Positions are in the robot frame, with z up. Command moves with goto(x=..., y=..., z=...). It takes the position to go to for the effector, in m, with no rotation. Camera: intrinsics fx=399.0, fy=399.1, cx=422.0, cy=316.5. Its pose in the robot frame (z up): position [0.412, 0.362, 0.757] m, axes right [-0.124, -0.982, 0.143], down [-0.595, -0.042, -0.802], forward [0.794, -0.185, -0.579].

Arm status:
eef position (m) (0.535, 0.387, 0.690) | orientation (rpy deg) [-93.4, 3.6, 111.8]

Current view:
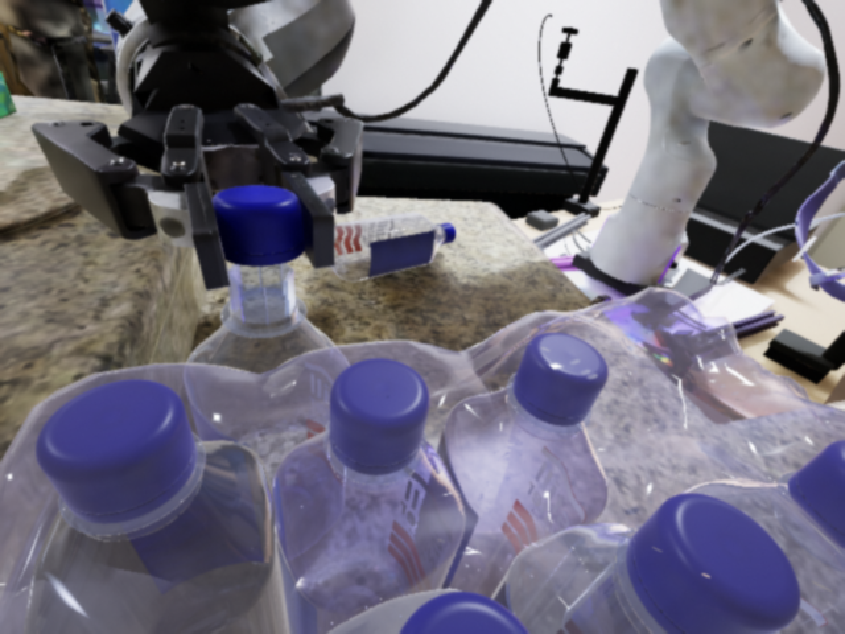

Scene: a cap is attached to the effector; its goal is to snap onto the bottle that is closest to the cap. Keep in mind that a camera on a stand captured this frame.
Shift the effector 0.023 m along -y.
goto(x=0.535, y=0.364, z=0.690)
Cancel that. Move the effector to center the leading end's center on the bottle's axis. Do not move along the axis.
goto(x=0.534, y=0.389, z=0.690)
